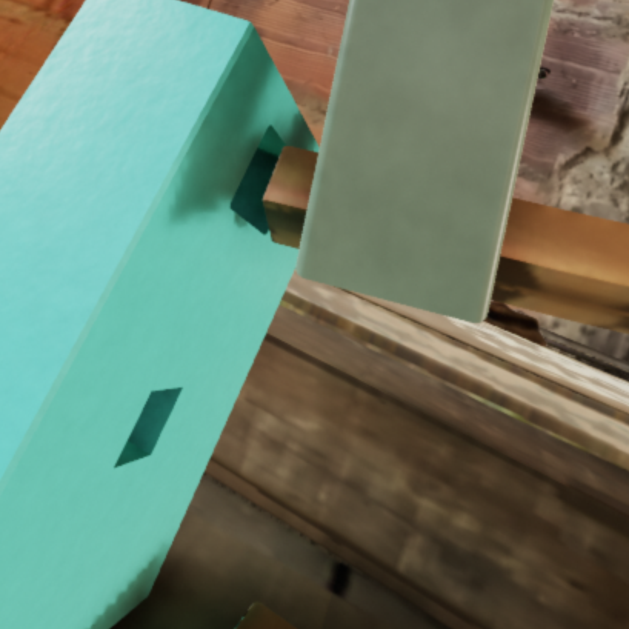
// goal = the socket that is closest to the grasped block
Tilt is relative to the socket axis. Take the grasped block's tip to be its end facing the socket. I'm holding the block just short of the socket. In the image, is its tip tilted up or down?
Down

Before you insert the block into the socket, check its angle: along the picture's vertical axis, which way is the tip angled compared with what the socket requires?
Down

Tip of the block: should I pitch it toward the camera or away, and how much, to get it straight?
Away, 5°

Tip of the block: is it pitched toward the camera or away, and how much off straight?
Toward, 5°

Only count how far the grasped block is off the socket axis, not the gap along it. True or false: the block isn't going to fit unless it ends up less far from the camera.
False

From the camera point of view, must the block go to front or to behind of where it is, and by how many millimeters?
To behind, 9.7 mm

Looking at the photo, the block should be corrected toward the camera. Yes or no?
No
